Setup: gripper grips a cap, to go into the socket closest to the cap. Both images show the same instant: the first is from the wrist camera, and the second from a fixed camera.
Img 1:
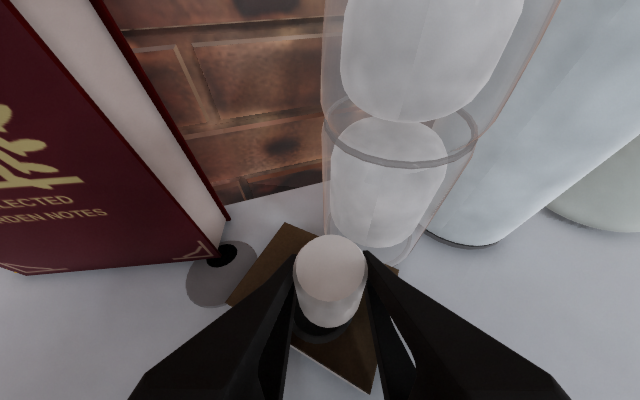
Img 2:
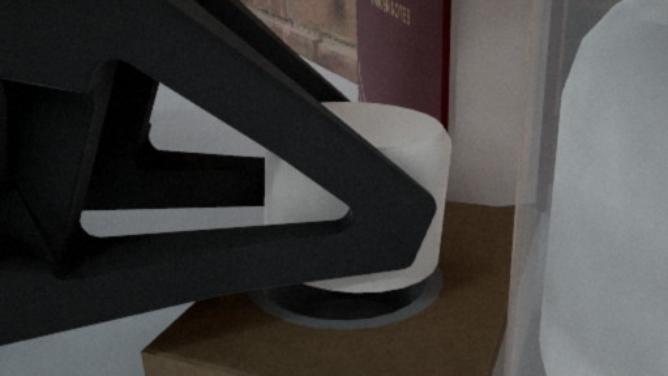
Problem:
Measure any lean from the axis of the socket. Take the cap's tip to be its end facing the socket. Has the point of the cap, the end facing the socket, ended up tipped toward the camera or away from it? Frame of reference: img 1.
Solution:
Toward the camera
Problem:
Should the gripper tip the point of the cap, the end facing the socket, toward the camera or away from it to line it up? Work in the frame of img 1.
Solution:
Away from it
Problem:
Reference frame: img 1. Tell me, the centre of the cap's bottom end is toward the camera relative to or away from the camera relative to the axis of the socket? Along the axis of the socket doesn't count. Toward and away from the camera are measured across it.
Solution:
away
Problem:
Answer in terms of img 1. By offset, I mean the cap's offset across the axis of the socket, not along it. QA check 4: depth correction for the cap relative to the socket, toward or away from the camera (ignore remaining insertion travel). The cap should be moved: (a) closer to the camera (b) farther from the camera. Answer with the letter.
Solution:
a
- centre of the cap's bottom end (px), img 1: [329, 289]
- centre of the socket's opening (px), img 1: [319, 297]
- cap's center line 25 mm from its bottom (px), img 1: [330, 268]
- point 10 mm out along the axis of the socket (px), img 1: [319, 292]
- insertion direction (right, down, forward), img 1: [0.02, 0.67, 0.74]
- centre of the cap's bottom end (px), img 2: [350, 250]
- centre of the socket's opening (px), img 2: [343, 276]
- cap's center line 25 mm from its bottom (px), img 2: [355, 140]
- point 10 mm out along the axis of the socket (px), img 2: [341, 237]
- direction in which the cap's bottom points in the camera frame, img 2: [-0.03, 0.93, 0.37]
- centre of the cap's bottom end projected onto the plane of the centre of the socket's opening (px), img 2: [352, 288]
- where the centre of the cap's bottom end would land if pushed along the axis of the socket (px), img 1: [329, 295]
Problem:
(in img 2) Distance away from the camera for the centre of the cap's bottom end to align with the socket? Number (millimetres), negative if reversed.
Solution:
5.5
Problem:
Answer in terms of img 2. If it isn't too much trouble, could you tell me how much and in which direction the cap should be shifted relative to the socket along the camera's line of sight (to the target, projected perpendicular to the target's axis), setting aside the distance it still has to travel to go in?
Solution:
5.5 mm away from the camera
